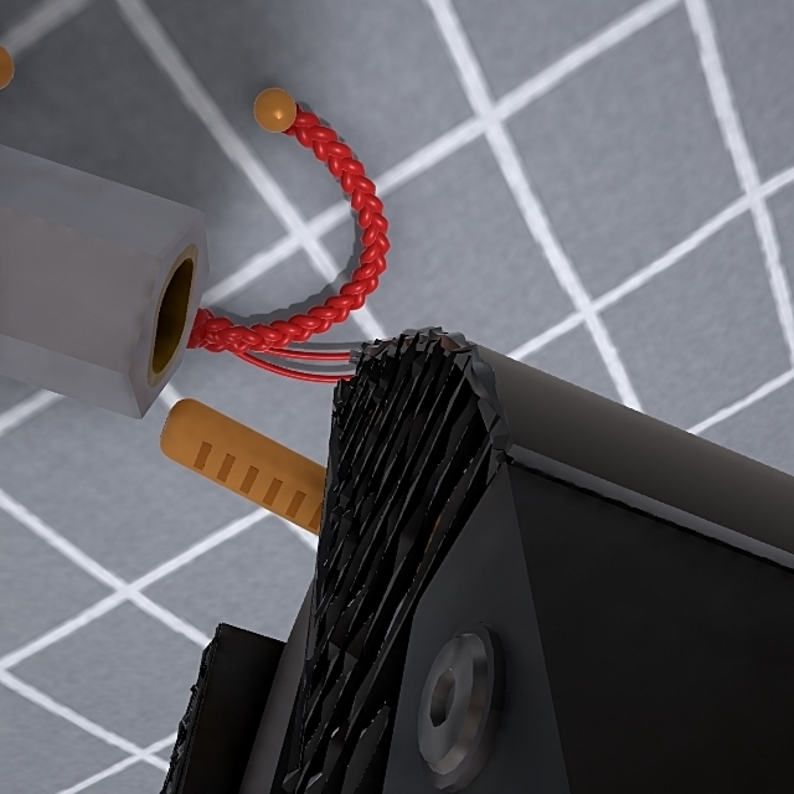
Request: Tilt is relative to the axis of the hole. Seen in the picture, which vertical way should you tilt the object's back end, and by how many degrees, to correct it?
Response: Up, 10°

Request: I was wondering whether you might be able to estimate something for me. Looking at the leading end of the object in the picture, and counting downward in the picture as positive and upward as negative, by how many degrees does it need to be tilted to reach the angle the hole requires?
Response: +10°

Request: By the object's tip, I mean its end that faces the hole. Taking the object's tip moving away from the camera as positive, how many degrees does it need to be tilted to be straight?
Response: 2°

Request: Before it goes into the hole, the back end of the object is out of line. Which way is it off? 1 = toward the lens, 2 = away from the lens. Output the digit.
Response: 2

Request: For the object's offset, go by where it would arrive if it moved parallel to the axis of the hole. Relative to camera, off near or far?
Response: Far

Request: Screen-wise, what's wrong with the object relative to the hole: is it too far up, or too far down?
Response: It's too far down on the screen.
